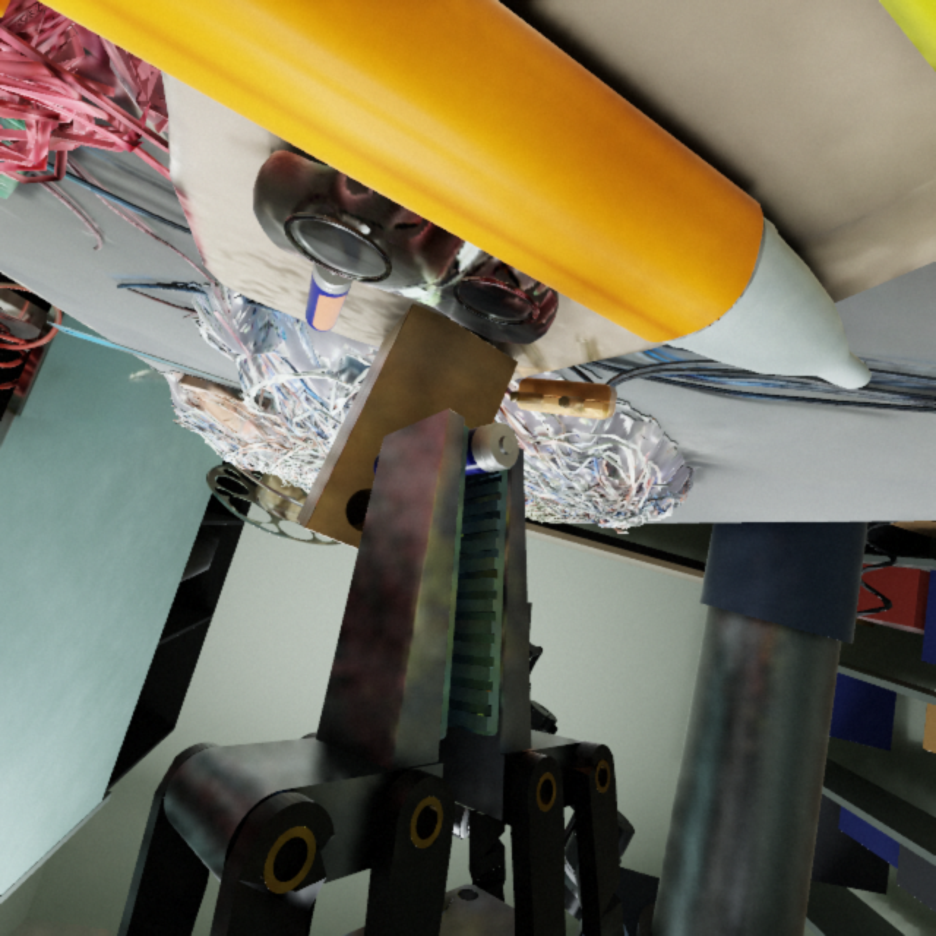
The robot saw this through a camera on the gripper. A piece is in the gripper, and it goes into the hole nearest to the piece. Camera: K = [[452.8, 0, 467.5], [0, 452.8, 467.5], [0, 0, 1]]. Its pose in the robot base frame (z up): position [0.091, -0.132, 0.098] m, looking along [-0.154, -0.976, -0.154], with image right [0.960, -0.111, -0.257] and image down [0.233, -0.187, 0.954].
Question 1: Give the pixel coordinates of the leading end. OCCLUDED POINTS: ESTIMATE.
[388, 468]

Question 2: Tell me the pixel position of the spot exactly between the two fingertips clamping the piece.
[452, 456]

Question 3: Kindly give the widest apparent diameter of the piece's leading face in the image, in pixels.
36

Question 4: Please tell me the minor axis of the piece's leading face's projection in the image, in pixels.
30

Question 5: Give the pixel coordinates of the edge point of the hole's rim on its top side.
[368, 488]

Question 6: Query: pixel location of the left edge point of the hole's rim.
[345, 510]

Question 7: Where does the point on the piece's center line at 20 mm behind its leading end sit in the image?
[434, 459]

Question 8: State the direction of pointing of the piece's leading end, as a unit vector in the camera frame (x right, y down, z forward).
[-0.70, 0.12, 0.71]

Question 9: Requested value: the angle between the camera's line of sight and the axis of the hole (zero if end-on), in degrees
12

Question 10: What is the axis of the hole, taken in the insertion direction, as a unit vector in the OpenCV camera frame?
[-0.40, 0.04, 0.92]

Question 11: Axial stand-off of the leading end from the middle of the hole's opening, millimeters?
Can't tell exactly from nearly end-on: about 4 to 19 mm. A side view would settle it.

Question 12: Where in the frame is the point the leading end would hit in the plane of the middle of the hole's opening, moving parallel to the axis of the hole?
[382, 469]

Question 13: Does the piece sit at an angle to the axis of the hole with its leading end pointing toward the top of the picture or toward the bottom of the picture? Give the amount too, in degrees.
5° down

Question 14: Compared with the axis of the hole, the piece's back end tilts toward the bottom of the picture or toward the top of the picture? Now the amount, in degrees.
5° up

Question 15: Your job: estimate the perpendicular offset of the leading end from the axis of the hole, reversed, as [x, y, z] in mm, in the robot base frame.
[-0.6, 0.4, 12.7]

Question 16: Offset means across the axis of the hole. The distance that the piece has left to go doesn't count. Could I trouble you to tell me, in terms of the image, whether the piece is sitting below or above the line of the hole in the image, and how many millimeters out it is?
Above, 11.9 mm

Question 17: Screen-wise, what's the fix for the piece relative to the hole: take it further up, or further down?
Take it further down on the screen.

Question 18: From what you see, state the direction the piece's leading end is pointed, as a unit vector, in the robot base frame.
[-0.75, -0.63, 0.18]

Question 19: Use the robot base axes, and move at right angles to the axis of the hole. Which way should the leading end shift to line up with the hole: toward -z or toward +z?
+z

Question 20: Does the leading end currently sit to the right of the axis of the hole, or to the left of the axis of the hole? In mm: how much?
4.3 mm right

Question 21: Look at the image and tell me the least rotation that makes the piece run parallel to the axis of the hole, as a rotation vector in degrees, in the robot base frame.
[9, -6, 19]

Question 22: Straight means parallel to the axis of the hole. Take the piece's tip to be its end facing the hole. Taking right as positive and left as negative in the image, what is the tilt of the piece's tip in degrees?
-21°
